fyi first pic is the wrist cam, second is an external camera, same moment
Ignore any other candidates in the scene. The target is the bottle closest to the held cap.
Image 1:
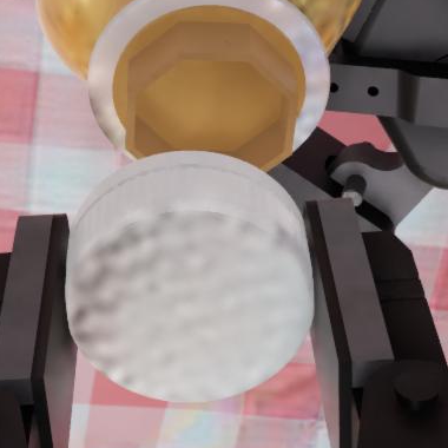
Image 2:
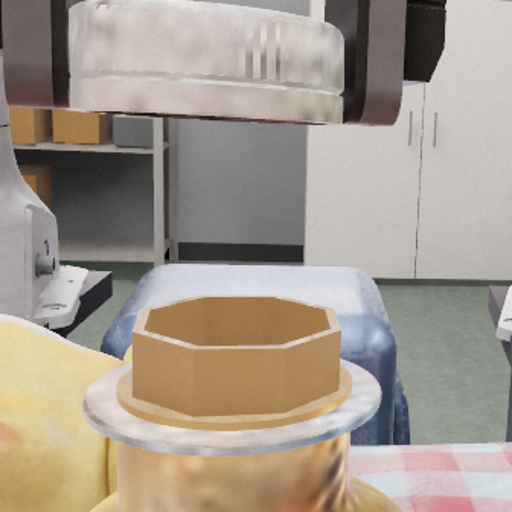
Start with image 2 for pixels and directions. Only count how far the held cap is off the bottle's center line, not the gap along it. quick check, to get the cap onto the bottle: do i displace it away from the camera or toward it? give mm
away from the camera, 2.1 mm
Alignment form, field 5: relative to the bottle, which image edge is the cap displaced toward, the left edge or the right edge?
Left edge
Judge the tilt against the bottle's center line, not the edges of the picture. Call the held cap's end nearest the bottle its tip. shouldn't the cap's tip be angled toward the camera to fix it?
no
